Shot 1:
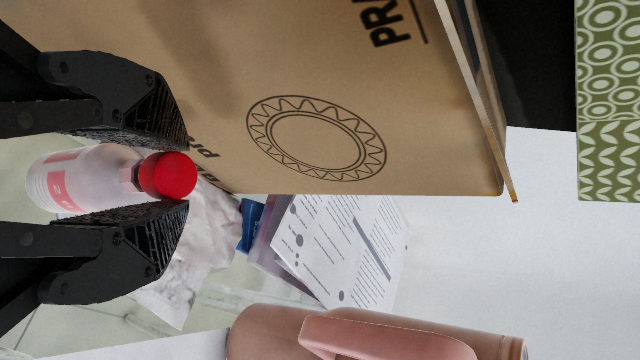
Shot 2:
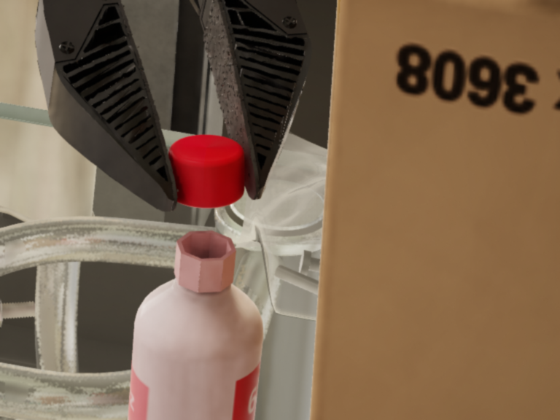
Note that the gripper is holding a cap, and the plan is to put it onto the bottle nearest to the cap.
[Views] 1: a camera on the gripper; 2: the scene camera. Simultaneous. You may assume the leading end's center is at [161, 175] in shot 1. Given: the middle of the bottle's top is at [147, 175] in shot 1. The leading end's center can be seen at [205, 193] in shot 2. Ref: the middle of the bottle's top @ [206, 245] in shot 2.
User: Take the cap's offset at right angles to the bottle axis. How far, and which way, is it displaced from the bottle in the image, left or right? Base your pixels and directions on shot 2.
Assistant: 2 mm left
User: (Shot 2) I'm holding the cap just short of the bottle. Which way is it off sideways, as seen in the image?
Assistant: Left.
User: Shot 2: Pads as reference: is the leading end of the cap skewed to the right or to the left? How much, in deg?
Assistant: 2° left
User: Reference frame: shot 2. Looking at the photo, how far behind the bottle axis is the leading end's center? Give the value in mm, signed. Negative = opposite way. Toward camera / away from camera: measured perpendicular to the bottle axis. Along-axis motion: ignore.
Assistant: 3
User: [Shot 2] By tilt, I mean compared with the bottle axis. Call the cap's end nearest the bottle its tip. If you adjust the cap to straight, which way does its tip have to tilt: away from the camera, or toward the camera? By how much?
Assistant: Away from the camera, 5 degrees
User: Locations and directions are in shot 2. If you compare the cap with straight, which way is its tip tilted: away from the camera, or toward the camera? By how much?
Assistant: Toward the camera, 5 degrees
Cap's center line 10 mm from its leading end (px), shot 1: [171, 175]
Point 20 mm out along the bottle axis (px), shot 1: [170, 174]
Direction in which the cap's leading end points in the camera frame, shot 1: [-0.77, 0.01, 0.63]
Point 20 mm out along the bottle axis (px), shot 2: [211, 190]
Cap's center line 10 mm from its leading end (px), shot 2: [206, 164]
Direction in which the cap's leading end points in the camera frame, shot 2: [-0.03, 0.90, 0.43]
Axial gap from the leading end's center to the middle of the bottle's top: 17 mm
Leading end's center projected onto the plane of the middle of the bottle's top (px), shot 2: [201, 240]
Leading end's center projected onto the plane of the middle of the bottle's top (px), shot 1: [141, 177]
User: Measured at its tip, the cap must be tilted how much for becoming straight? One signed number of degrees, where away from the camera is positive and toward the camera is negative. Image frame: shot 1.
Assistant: -6°
